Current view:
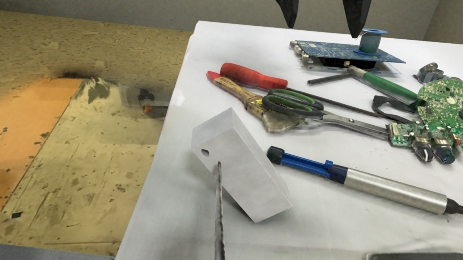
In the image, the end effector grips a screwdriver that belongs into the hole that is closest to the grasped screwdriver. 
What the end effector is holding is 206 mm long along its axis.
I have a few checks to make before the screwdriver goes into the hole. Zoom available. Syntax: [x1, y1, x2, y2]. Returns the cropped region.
[170, 120, 270, 220]
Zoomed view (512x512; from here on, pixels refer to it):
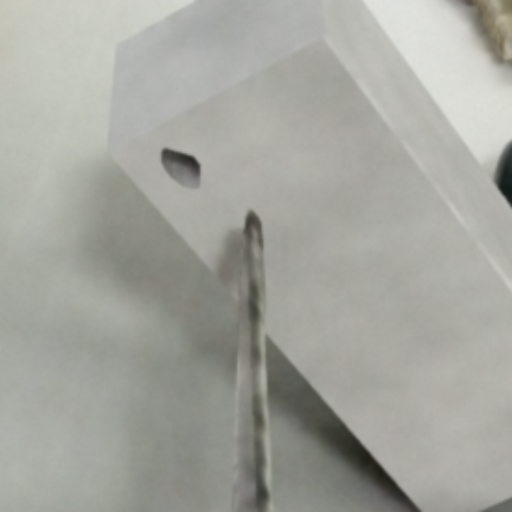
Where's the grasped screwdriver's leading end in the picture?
(253, 214)
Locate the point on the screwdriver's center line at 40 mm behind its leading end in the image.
(253, 437)
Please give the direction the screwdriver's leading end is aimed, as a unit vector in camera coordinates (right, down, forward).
[-0.03, -0.51, 0.86]
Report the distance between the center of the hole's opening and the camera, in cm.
22.6 cm
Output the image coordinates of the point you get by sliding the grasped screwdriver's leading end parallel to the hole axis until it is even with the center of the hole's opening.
(251, 166)
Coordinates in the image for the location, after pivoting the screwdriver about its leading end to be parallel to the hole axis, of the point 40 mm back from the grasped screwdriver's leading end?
(261, 449)
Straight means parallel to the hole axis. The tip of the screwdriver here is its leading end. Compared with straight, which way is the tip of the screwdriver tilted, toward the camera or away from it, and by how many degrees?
Away from the camera, 3°
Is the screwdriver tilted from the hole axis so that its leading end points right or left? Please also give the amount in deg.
Right, 1°
